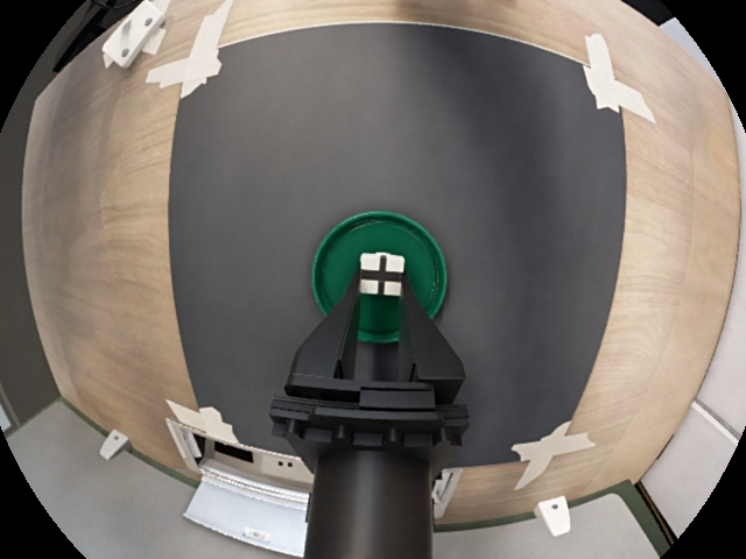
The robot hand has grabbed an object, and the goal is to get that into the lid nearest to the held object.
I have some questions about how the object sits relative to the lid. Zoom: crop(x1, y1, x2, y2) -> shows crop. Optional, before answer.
crop(230, 190, 480, 440)
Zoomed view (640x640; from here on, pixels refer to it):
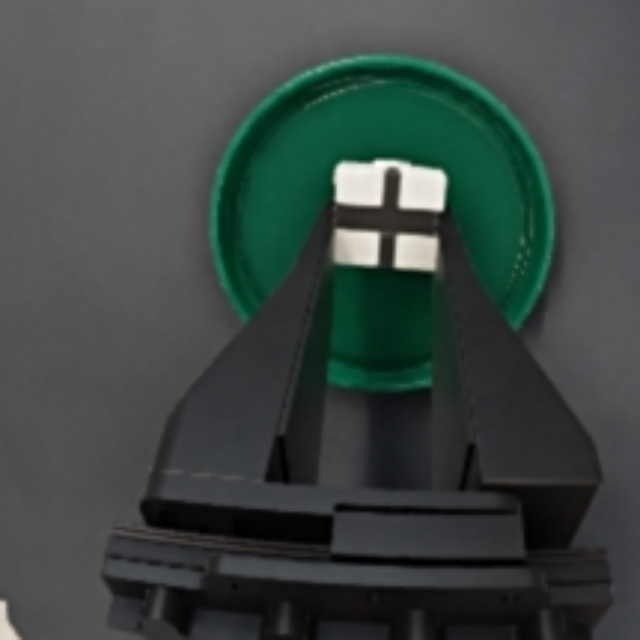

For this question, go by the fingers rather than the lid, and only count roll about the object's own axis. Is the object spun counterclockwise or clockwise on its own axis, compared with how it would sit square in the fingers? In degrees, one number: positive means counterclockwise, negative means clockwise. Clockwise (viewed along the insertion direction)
-2

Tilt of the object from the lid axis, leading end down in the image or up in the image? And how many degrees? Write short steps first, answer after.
Leading end at (383, 209)
10 mm back along its center line: (382, 217)
If it were straight, that would be at (381, 217)
The difference has a component of 0.1 px up in the image
At about 4.18 px/mm, that's 0.1 / 4.18 = 0.0 mm
Its rear end leans asin(0.0 / 10) = 0° that way
=> 0°

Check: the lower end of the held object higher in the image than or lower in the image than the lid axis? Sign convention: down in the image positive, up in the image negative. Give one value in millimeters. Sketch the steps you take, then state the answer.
Leading end at (383, 209), lid at (380, 233)
Gap along the axis ≈ 7.5 mm
Pushed straight in, it lands at (384, 203)
Its miss has a component of 29.6 px up in the image
Scale that way ≈ 3.77 px/mm
Offset = 29.6 / 3.77 = 7.9 mm
=> -7.9

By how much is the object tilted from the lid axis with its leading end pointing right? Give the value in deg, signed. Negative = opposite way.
-2

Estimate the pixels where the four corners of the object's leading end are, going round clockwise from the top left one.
(339, 161), (433, 168), (425, 256), (334, 249)

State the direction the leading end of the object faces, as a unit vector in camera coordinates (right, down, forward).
[0.04, -0.22, 0.97]

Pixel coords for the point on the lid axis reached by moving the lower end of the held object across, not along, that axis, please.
(378, 240)
